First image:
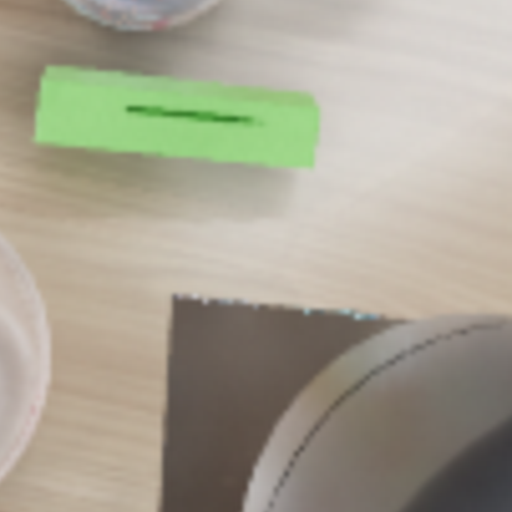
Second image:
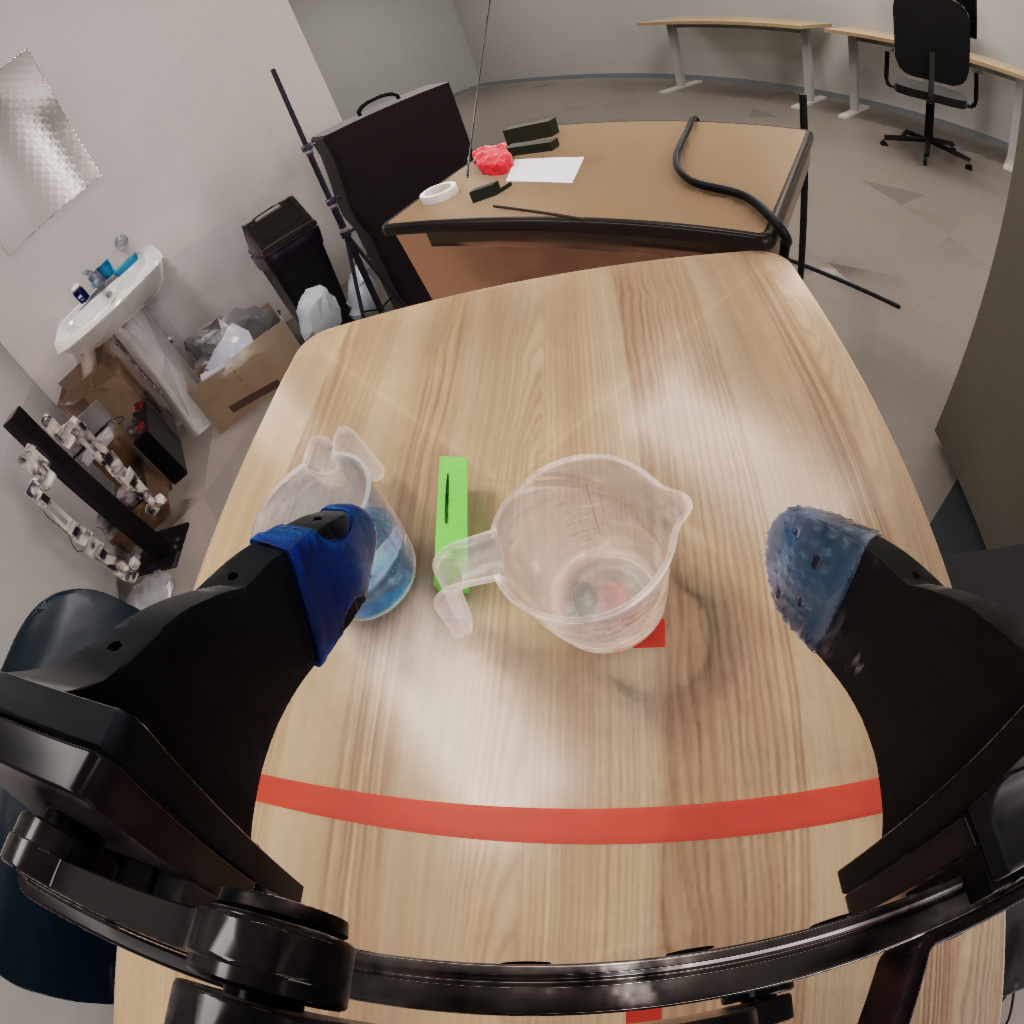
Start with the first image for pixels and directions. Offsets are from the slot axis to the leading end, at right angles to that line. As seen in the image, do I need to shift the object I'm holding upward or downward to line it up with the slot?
downward

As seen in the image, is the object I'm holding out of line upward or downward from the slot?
upward

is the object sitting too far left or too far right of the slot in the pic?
too far right

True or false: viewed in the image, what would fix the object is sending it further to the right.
False
